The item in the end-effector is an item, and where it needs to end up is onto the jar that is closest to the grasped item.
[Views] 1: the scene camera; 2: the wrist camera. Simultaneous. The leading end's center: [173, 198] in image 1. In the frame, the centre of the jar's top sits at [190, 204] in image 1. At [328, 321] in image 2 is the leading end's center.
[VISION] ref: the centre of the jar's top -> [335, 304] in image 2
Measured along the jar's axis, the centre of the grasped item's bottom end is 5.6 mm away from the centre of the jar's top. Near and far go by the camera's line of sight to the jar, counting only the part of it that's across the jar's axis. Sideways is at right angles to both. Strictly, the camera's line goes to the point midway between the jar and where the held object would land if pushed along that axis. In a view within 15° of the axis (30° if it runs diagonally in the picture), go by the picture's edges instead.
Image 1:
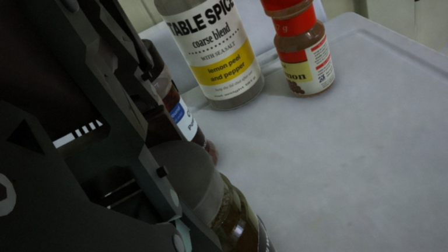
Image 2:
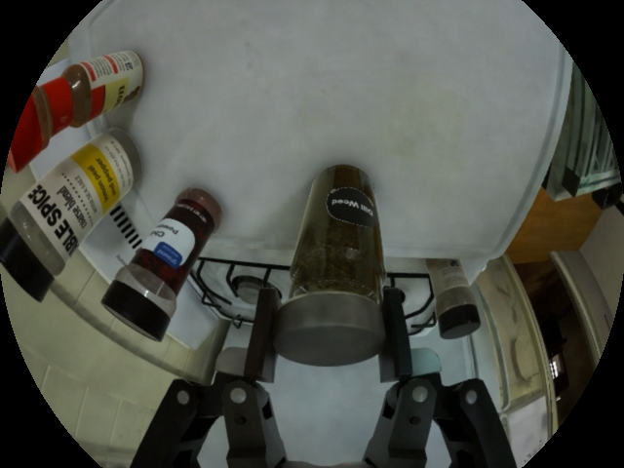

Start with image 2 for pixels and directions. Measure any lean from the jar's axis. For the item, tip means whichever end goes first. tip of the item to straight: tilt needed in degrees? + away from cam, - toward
-5°
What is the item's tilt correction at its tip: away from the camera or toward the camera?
The tip needs 5° toward the camera.
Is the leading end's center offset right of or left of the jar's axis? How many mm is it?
2.0 mm left
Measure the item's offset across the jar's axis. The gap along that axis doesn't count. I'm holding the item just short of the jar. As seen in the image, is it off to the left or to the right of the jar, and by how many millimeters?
To the left, 2.0 mm
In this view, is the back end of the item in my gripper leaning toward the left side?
No
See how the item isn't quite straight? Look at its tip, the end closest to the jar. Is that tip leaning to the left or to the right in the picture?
Left
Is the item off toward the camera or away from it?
away
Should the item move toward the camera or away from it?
toward
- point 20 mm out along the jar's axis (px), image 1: [168, 176]
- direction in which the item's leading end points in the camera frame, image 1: [0.27, 0.69, 0.67]
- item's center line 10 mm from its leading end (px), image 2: [328, 343]
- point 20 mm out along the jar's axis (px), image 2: [330, 351]
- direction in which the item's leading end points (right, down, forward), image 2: [0.04, -0.62, 0.79]
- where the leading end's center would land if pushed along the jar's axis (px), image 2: [330, 310]
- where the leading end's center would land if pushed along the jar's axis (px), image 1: [179, 206]
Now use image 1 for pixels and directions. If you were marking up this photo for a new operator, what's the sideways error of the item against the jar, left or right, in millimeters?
Left, 4.2 mm
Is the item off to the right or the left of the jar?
It's off to the left.
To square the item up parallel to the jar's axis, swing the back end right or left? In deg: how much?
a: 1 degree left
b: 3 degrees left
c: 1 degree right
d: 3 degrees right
b
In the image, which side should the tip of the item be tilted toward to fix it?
Right
